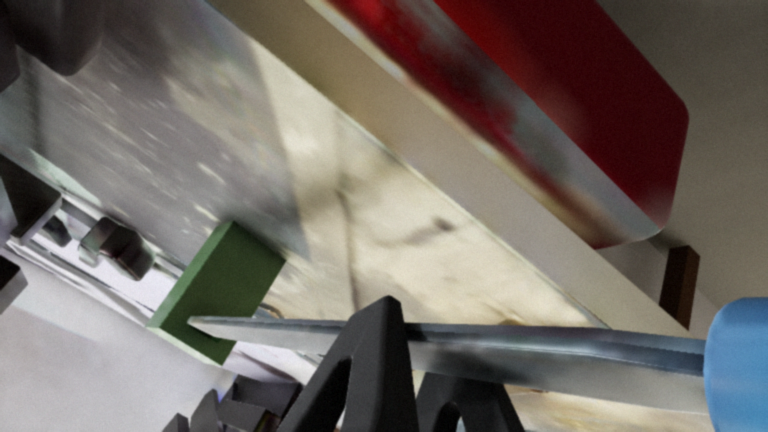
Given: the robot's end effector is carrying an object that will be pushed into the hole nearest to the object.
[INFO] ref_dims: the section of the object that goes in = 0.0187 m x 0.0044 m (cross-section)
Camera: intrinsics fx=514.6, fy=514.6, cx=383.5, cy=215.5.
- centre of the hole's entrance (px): (206, 330)
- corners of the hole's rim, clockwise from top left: (194, 315), (224, 334), (218, 344), (188, 325)
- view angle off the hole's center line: 19°
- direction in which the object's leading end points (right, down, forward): [-0.53, 0.15, 0.83]
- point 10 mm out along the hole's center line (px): (213, 330)
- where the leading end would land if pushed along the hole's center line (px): (199, 326)
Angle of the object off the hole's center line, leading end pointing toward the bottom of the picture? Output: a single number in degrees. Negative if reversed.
-1
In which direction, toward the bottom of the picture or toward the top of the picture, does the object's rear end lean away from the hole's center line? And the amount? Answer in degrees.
down, 1°
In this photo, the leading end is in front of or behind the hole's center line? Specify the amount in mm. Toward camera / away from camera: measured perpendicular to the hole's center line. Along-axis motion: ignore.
in front, 4 mm
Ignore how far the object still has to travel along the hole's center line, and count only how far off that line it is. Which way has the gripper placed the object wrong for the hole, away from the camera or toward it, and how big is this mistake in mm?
Toward the camera, 4 mm.
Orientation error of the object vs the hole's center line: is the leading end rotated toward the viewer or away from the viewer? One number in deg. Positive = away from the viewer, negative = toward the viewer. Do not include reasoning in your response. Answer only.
6
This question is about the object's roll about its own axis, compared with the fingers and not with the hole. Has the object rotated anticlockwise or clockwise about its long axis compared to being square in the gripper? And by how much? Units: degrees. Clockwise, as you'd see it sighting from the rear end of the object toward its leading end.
0°
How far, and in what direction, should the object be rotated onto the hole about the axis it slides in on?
5 degrees clockwise
